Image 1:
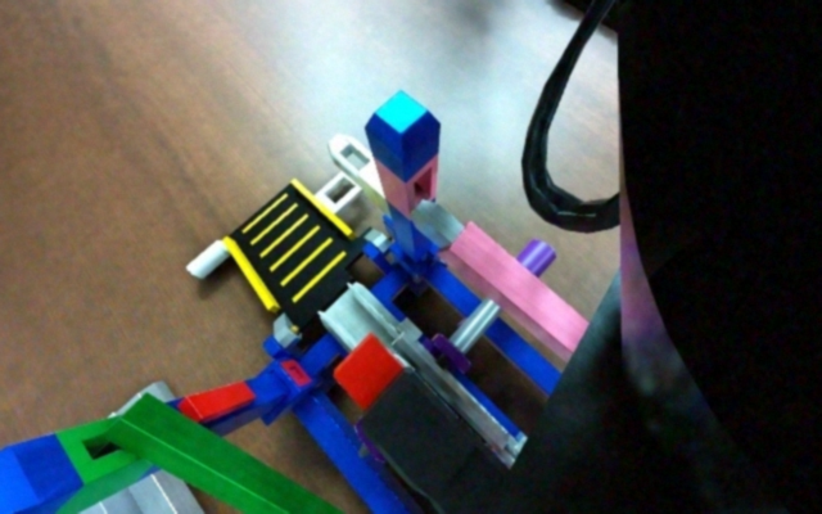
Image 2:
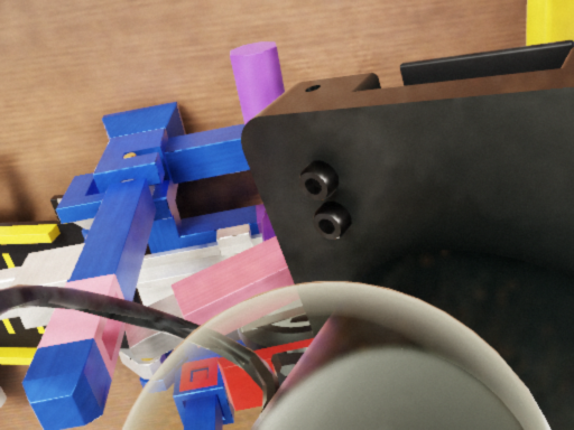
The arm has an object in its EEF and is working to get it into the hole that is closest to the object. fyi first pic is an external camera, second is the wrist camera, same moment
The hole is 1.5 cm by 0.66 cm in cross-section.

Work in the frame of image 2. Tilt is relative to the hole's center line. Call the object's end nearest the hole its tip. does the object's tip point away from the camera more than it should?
no

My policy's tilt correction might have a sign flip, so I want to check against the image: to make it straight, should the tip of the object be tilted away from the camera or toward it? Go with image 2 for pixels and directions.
The tip should be tilted away from the camera.

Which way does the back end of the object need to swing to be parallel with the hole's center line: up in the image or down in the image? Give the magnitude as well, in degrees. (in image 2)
down, 15°

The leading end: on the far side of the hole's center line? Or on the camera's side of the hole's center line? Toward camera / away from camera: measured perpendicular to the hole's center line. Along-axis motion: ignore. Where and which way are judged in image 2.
far side

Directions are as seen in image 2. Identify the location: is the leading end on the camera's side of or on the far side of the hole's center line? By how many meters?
far side, 0.0031 m

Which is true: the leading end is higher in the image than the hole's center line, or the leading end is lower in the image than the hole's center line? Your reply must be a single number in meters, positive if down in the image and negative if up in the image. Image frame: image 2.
0.0044

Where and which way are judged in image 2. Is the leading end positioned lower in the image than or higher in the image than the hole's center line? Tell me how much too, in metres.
lower, 0.0044 m

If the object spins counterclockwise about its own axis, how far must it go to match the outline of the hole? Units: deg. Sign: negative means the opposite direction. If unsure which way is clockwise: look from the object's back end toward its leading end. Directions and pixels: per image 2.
-1
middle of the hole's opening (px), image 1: [422, 190]
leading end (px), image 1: [415, 207]
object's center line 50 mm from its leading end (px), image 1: [545, 317]
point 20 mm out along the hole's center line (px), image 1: [476, 236]
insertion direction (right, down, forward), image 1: [-0.71, -0.67, 0.21]
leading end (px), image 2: [129, 341]
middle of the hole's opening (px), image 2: [112, 324]
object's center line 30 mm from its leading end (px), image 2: [249, 284]
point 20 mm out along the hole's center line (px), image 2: [200, 308]
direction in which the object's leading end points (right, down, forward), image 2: [-0.89, 0.41, -0.19]
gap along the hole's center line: 0.0022 m
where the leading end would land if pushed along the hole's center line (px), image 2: [120, 343]
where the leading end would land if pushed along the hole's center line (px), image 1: [409, 202]
